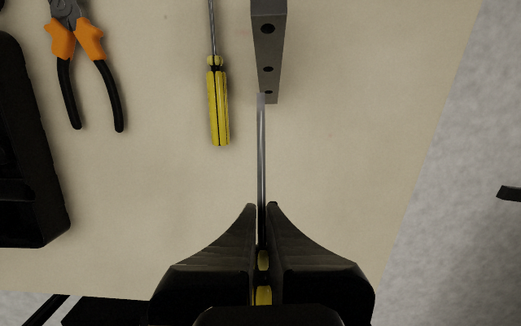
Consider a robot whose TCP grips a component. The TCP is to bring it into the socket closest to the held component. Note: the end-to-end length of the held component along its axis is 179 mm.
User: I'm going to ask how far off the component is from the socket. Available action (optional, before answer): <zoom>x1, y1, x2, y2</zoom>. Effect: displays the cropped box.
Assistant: <zoom>180, 20, 300, 140</zoom>
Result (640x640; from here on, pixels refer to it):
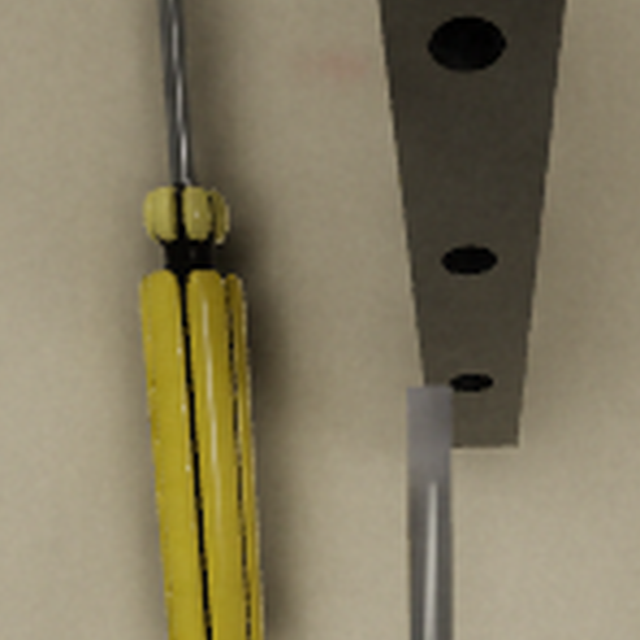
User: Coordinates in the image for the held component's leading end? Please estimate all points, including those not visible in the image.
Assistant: (429, 387)
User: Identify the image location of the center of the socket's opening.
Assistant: (469, 260)
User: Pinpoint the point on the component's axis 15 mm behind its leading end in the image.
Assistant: (430, 520)
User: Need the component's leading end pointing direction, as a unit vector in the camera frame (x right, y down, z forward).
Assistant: [-0.01, -1.00, 0.04]
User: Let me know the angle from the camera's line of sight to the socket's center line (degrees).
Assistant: 62 degrees
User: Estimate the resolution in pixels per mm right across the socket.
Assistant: 8.4
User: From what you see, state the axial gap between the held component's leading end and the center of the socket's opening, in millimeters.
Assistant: 17.3 mm
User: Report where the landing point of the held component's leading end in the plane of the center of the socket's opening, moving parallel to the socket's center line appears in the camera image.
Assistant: (427, 237)
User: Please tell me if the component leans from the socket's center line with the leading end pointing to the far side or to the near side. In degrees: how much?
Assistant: Near side, 1 degree
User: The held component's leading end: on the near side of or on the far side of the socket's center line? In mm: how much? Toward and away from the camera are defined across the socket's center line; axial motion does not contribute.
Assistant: Near side, 5.3 mm
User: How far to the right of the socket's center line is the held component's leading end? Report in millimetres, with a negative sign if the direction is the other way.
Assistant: -4.9
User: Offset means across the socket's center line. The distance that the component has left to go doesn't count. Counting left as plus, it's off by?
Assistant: 4.9 mm
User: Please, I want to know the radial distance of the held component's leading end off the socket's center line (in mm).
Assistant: 7.2 mm
